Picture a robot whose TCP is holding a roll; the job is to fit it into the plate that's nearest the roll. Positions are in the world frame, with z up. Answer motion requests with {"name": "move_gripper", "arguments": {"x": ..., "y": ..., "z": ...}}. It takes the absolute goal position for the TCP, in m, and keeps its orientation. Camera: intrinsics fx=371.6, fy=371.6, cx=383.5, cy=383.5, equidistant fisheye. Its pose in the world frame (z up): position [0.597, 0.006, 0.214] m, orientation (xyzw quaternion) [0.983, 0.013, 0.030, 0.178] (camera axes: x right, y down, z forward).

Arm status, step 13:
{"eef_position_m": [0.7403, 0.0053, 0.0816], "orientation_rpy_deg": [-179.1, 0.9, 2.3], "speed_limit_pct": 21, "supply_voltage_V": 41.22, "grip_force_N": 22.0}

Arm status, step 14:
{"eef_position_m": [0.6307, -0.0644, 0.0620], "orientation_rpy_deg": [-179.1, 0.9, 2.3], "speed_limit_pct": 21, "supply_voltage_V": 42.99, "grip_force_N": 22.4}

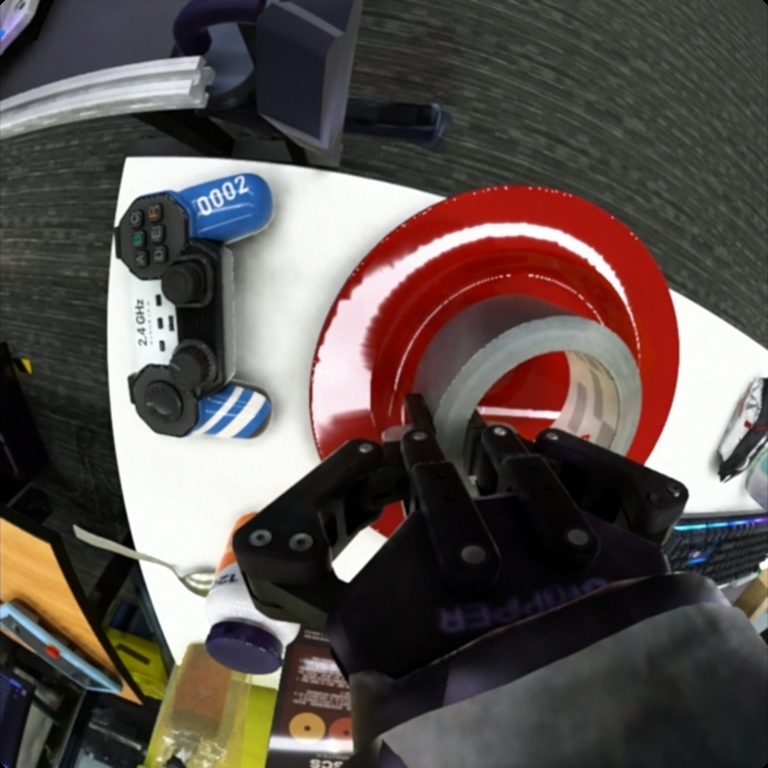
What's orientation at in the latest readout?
[-179.1, 0.9, 2.3]
